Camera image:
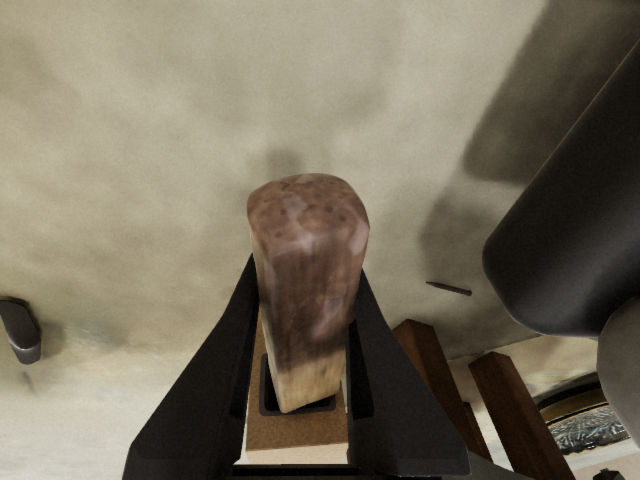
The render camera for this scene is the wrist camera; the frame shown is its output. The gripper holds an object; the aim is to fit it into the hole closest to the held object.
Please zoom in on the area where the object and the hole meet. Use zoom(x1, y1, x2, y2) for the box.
zoom(170, 220, 420, 470)
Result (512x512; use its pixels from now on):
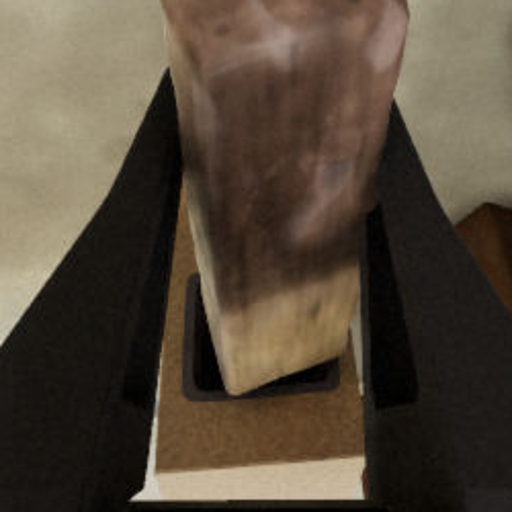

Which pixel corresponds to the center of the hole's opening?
(259, 328)

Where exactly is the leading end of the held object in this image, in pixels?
(272, 325)

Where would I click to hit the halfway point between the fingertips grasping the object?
(276, 82)

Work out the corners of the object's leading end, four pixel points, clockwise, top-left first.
(201, 297), (311, 261), (347, 354), (229, 400)

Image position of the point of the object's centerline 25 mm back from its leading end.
(273, 290)

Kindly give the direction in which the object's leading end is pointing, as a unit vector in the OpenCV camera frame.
[-0.04, 0.68, 0.73]

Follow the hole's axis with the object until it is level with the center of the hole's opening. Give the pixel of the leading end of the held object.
(272, 328)

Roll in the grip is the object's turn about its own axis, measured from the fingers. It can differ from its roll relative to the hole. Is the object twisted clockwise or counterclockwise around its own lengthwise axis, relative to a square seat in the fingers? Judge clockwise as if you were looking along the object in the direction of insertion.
counterclockwise

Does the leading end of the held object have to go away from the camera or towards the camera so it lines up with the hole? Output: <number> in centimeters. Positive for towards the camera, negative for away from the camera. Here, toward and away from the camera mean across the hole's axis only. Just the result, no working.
+0.01

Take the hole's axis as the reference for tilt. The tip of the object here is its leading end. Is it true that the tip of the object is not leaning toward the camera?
Yes

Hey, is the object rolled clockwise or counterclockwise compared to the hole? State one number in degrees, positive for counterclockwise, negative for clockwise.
+15

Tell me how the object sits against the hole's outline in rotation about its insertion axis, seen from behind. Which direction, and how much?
Counterclockwise, 15 degrees

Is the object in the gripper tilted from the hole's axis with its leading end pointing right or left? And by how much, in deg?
1° right
